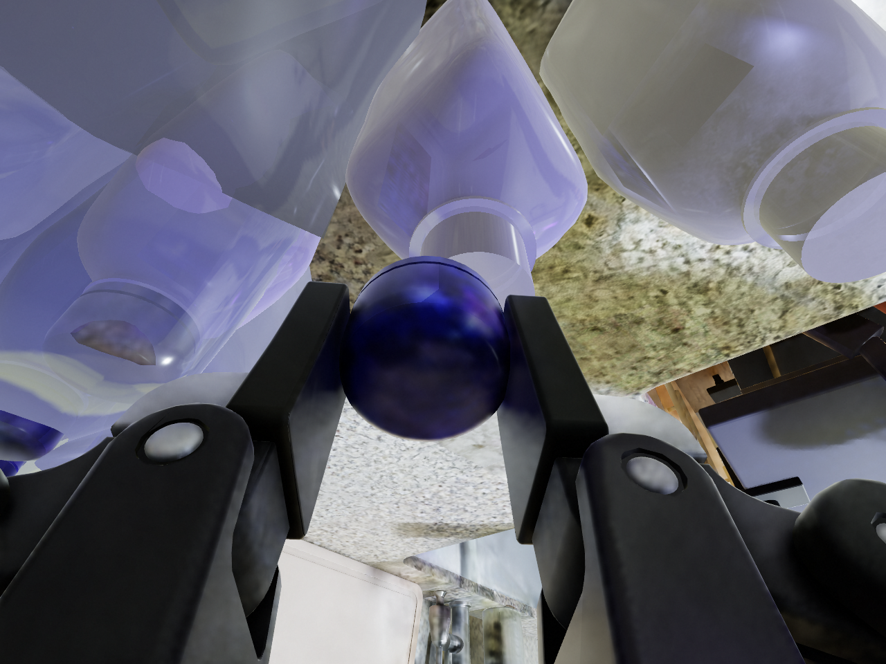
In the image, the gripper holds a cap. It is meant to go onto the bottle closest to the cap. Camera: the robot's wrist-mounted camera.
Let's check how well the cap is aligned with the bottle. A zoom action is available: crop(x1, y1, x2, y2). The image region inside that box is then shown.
crop(210, 190, 550, 530)
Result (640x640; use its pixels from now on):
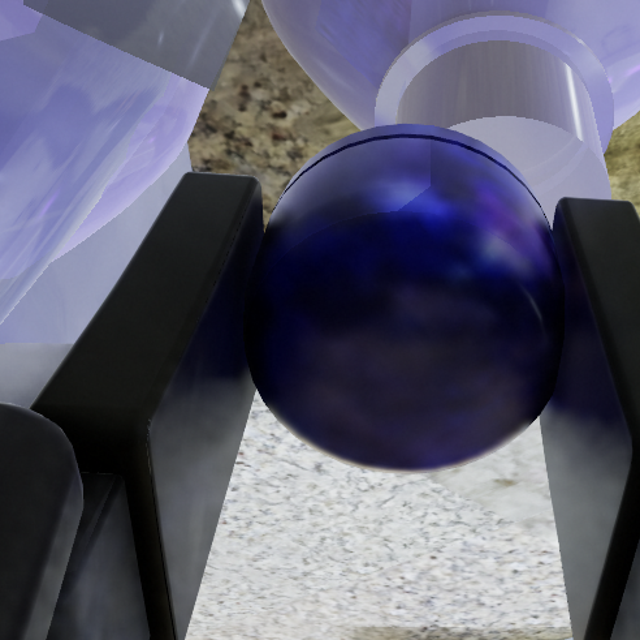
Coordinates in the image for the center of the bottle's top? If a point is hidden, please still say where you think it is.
(499, 210)
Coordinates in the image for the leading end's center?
(410, 258)
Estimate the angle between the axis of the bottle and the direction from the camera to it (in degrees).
40°
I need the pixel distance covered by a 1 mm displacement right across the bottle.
8.5
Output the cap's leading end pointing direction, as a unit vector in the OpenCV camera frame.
[-0.01, -0.49, 0.87]
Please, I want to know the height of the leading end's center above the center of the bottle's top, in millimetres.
8.9 mm
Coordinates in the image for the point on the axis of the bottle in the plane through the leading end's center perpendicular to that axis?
(502, 263)
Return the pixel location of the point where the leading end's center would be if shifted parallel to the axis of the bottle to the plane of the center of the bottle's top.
(413, 205)
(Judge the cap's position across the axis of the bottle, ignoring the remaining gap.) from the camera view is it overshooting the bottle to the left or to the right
to the left
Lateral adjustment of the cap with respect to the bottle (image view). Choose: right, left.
Right
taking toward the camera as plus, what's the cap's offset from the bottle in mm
+0.7 mm
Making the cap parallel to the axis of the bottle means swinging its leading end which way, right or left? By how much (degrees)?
Right, 1°
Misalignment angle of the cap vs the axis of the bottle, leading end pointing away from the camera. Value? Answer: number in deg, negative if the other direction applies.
15
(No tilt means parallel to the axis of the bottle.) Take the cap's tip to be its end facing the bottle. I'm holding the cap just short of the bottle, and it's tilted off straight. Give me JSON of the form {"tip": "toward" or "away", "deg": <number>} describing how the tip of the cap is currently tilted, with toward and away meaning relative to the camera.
{"tip": "away", "deg": 15}
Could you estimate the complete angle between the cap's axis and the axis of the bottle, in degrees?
15°
